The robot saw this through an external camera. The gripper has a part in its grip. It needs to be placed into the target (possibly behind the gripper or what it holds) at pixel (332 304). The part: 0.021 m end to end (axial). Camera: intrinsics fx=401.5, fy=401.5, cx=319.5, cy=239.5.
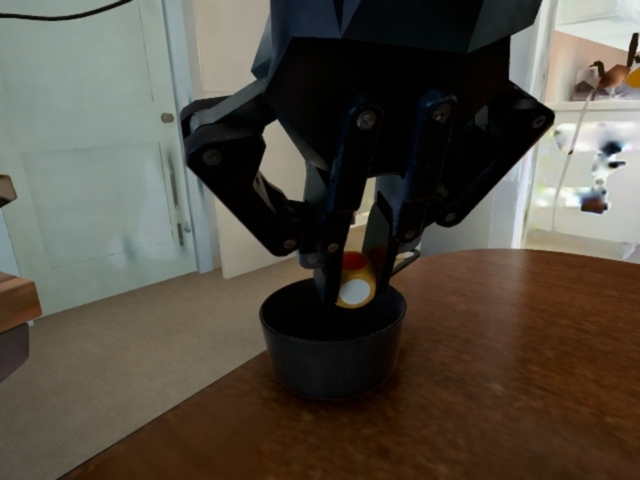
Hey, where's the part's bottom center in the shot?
(349, 295)

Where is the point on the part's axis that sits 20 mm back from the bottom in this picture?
(351, 263)

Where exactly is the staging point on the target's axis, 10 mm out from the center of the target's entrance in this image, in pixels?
(331, 288)

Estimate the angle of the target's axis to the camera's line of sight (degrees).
63°

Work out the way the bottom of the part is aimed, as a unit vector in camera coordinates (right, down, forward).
[0.01, 0.85, 0.52]

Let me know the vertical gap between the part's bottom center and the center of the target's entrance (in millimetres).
14.2 mm

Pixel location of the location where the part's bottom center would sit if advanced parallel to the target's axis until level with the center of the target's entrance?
(350, 320)

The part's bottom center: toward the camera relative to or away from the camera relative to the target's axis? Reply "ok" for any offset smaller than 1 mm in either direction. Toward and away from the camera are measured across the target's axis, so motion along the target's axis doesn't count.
toward

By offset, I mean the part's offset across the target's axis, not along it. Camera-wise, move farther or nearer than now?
Farther

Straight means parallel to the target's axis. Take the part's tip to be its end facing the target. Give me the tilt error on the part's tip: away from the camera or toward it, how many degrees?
Away from the camera, 14°

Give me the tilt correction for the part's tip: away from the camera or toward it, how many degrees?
Toward the camera, 14°
